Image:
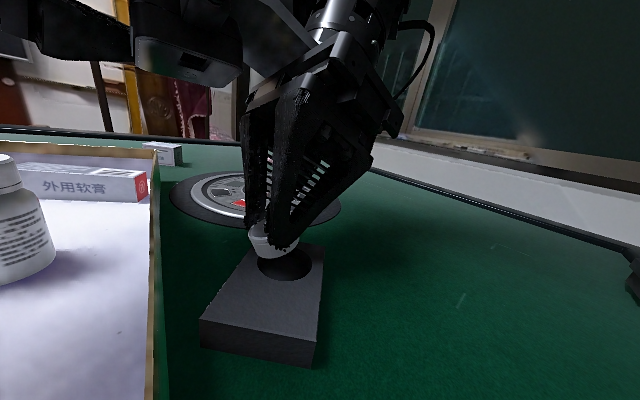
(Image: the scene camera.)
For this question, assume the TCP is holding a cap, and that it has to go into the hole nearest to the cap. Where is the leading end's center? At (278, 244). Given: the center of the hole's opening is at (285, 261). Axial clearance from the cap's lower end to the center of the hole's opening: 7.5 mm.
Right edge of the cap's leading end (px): (299, 239)
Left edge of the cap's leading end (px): (257, 249)
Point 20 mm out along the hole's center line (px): (288, 235)
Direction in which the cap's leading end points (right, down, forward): [0.21, 0.90, 0.39]
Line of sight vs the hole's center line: 52 deg
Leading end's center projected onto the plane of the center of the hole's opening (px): (277, 253)

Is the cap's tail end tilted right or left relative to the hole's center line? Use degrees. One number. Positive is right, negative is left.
-22

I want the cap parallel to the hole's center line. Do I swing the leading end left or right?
Left

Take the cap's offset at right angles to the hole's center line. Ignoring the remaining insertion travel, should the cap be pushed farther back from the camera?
No.

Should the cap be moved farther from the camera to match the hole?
No
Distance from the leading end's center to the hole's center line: 9.9 mm
